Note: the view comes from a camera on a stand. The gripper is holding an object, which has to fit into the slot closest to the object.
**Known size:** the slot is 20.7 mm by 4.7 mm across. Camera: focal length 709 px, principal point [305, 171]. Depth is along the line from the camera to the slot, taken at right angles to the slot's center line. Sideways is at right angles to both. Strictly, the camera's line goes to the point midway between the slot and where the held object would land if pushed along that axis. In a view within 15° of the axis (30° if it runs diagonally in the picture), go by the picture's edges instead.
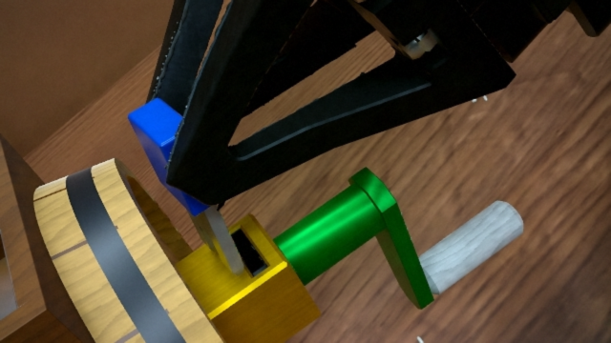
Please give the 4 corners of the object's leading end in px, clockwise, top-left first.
[206, 246], [215, 240], [245, 272], [237, 278]

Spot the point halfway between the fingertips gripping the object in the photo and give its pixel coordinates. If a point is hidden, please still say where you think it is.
[173, 163]

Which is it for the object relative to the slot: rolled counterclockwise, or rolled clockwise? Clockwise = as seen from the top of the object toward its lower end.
Counterclockwise

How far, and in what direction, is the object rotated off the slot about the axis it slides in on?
7 degrees counterclockwise

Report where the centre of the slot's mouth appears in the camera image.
[245, 250]

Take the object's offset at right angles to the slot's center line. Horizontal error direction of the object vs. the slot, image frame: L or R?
L

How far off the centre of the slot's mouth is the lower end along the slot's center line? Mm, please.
2 mm

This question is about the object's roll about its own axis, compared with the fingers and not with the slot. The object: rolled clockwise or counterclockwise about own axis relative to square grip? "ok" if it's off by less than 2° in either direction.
Counterclockwise

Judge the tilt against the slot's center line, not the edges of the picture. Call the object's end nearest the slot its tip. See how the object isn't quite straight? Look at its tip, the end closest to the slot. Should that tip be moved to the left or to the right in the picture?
Right

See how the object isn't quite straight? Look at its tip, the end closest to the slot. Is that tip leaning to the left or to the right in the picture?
Left

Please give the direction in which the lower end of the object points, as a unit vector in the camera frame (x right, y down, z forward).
[0.25, 0.75, 0.61]

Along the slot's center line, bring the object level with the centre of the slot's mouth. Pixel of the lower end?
[227, 262]

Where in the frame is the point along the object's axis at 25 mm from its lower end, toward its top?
[195, 196]

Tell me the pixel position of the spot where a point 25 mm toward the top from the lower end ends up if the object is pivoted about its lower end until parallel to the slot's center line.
[185, 202]

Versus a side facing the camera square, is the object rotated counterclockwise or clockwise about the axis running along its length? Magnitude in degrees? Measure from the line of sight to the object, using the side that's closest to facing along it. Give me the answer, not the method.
12° counterclockwise

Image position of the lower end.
[225, 259]

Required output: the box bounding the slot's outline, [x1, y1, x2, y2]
[224, 225, 268, 276]
